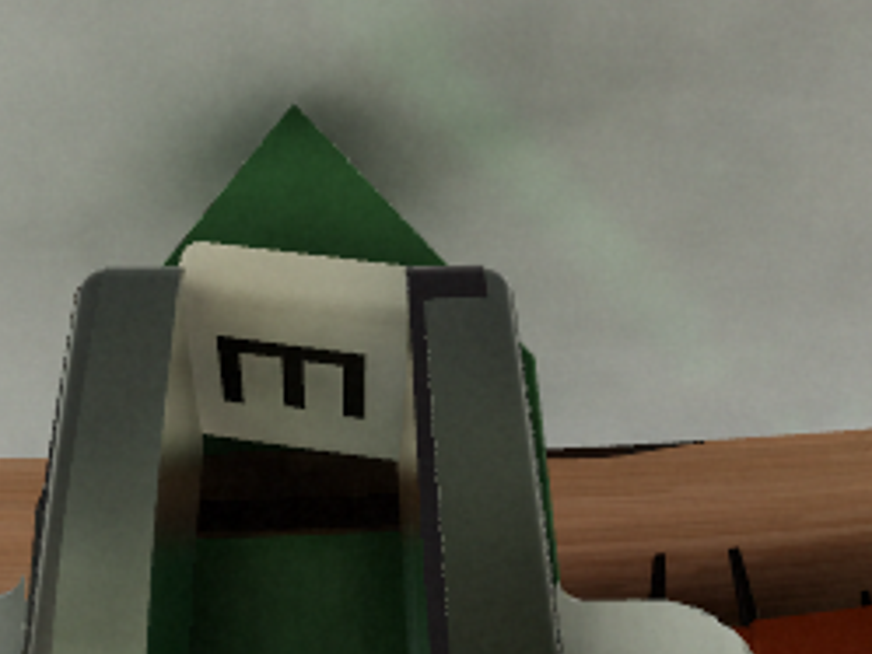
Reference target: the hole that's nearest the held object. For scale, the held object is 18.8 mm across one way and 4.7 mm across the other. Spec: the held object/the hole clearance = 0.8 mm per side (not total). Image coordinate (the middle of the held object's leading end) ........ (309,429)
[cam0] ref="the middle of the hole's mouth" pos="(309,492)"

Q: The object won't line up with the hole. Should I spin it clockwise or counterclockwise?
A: Spin it 12° counterclockwise.
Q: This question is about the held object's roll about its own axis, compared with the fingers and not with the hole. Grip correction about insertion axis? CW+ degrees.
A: -11°
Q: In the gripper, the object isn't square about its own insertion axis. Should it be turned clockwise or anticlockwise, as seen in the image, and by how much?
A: anticlockwise, 11°
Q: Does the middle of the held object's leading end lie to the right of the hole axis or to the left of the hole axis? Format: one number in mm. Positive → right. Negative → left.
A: 0.3
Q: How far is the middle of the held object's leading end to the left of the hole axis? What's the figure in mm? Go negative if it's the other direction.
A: -0.3
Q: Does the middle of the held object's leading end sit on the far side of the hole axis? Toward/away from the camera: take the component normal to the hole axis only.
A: Yes
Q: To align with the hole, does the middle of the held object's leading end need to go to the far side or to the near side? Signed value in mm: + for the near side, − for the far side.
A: 4.4
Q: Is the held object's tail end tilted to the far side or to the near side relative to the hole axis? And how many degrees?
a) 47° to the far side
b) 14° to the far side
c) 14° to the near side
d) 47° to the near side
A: b
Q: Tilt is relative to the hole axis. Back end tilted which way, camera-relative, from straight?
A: Away from the camera.
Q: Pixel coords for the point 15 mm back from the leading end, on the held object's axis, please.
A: (305,310)
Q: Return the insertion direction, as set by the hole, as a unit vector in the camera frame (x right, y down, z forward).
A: [0.02, 0.53, 0.85]
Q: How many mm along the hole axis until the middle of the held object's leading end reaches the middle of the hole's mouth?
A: 2.8 mm
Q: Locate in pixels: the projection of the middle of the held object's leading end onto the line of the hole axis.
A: (308,481)
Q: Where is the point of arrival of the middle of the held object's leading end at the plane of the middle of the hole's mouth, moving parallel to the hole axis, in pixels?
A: (310,441)
